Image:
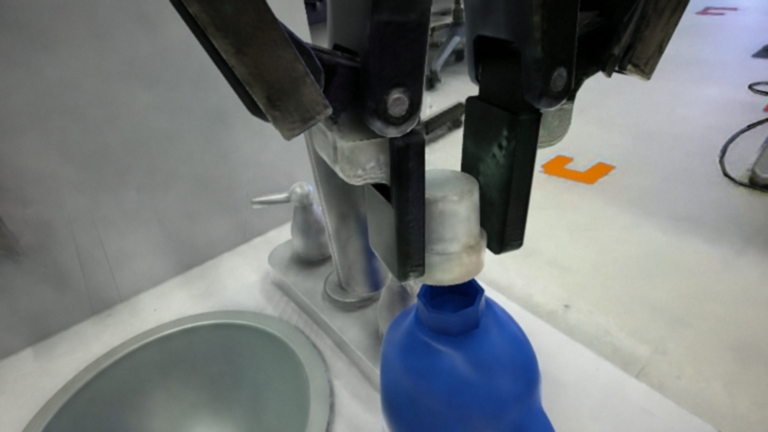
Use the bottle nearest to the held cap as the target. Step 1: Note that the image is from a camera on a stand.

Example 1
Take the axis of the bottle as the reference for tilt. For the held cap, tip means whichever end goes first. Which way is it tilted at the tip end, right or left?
left
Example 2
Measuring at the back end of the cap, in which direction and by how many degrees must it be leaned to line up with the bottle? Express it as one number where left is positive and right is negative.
+6°
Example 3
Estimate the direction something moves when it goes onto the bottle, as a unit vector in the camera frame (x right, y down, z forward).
[0.13, 0.83, 0.54]
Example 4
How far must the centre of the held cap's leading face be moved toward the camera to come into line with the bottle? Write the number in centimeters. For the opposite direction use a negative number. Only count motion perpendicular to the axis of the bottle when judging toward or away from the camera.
-0.2
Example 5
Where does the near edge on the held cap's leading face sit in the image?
[441, 287]
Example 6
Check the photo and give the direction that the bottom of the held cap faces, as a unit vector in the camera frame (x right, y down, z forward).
[0.02, 0.89, 0.46]
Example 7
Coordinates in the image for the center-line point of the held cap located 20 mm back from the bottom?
[441, 194]
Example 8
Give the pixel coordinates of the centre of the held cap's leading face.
[438, 260]
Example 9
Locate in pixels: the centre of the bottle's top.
[450, 292]
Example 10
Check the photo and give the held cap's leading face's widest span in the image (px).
91 px
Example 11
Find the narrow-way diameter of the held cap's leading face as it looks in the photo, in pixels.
49 px
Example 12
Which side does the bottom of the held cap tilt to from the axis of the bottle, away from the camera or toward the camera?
Toward
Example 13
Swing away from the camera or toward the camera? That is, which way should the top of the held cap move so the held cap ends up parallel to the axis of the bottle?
Toward
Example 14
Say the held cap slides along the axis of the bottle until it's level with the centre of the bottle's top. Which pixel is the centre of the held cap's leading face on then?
[442, 298]
